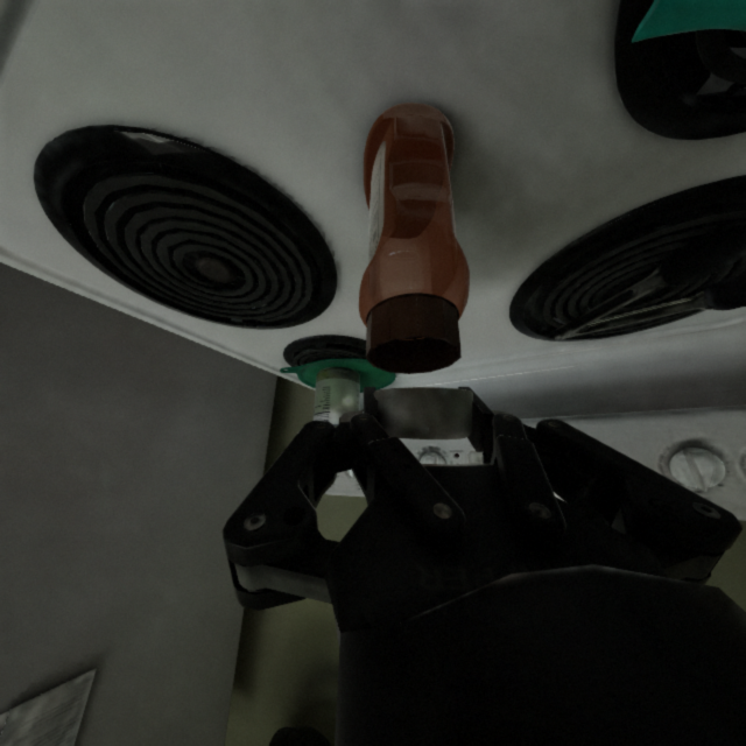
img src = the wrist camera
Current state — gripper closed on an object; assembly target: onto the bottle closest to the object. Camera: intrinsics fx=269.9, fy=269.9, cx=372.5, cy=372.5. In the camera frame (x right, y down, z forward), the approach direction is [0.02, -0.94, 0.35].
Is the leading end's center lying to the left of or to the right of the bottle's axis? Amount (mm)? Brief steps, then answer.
Leading end at (421, 392), bottle at (413, 358)
Gap along the axis ≈ 12.1 mm
Pushed straight on, it lands at (420, 372)
Its miss has a component of 7.2 px to the right
Scale that way ≈ 1.87 px/mm
Offset = 7.2 / 1.87 = 3.9 mm
Final answer: 3.9 mm right
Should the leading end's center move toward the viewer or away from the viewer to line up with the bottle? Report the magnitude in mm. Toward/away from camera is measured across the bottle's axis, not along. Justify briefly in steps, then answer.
Leading end at (421, 392), bottle at (413, 358)
Gap along the axis ≈ 12.1 mm
Pushed straight on, it lands at (420, 372)
Its miss has a component of 14.9 px away from the viewer
Scale that way ≈ 0.68 px/mm
Offset = 14.9 / 0.68 = 21.9 mm
Final answer: 21.9 mm toward
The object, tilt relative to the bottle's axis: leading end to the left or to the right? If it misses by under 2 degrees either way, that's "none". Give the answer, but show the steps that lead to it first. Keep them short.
Leading end at (421, 392)
20 mm back along its center line: (422, 429)
If it were straight, that would be at (423, 428)
The difference has a component of 0.8 px to the left
At about 1.87 px/mm, that's 0.8 / 1.87 = 0.4 mm
Its tail end leans asin(0.4 / 20) = 1° that way, so its leading end points to the right
Final answer: none
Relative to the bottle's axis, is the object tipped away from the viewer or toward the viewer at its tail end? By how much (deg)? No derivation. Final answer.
10 degrees away
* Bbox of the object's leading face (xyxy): [373, 387, 472, 396]
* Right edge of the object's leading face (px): (472, 392)
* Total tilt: 11 degrees
